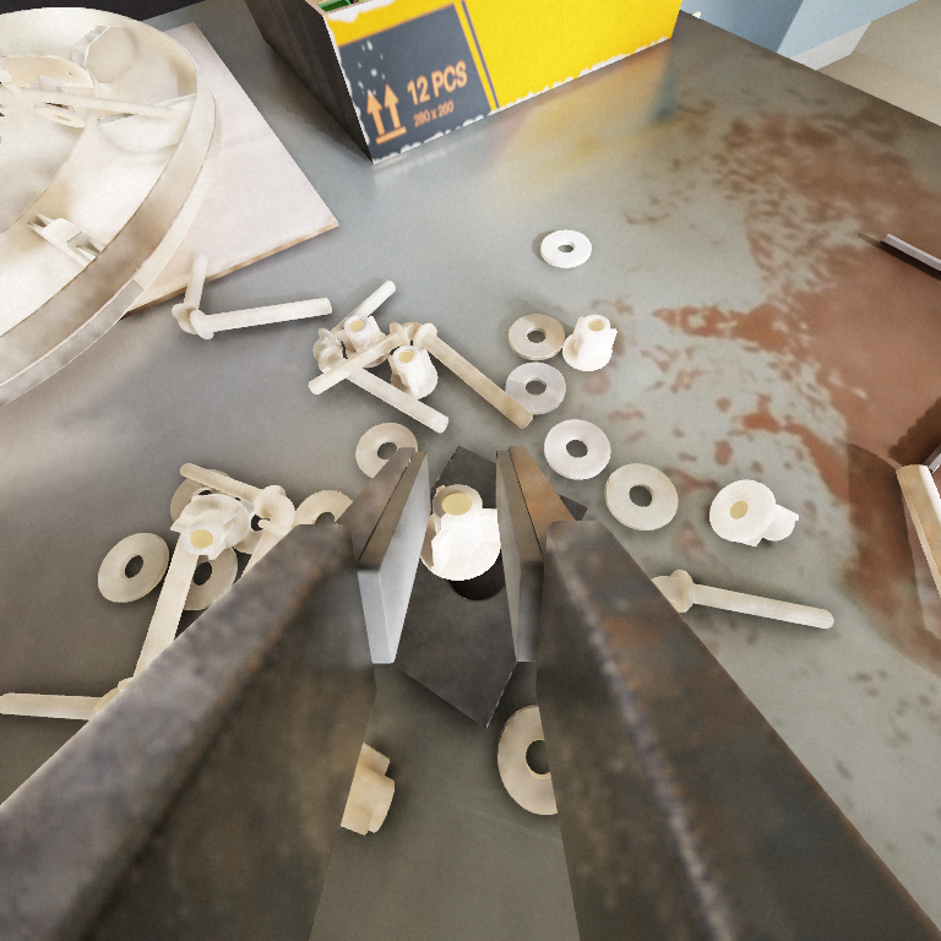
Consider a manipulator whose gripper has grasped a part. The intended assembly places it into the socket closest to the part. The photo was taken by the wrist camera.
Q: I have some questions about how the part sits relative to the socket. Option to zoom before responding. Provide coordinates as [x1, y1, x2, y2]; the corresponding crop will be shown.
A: [380, 460, 530, 610]
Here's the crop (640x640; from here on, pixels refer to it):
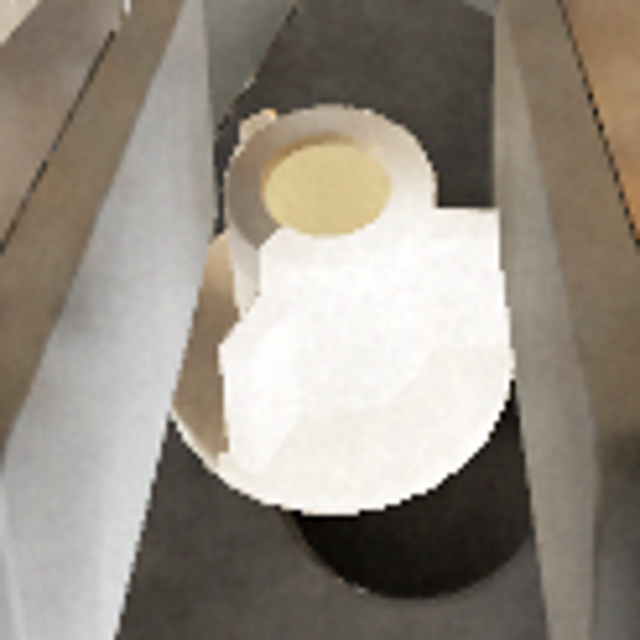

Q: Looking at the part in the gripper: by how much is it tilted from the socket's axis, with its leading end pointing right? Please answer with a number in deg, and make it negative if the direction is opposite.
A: -3

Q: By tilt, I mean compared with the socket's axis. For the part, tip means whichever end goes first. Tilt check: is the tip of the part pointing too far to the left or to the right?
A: left

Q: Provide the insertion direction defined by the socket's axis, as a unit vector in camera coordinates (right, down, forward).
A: [0.07, 0.37, 0.93]

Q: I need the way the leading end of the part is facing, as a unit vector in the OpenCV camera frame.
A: [0.01, 0.69, 0.72]

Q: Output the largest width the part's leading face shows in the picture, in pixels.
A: 348

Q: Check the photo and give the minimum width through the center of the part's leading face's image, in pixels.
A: 302

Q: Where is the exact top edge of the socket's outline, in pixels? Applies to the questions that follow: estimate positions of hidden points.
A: (408, 298)

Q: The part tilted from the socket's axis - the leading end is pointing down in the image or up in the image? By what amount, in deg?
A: 22 degrees down

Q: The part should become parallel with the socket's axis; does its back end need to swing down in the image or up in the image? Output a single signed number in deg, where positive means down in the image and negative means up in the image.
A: 22

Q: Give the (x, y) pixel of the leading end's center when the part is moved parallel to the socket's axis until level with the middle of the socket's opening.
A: (368, 403)

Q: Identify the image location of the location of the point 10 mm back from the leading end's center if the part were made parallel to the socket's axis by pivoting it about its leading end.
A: (321, 323)

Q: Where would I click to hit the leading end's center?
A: (337, 350)

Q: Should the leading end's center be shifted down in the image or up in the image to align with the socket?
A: down

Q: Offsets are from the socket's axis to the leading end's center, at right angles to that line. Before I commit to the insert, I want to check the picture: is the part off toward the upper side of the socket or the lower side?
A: It's off toward the upper side in the picture.

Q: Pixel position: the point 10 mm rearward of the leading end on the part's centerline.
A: (332, 266)
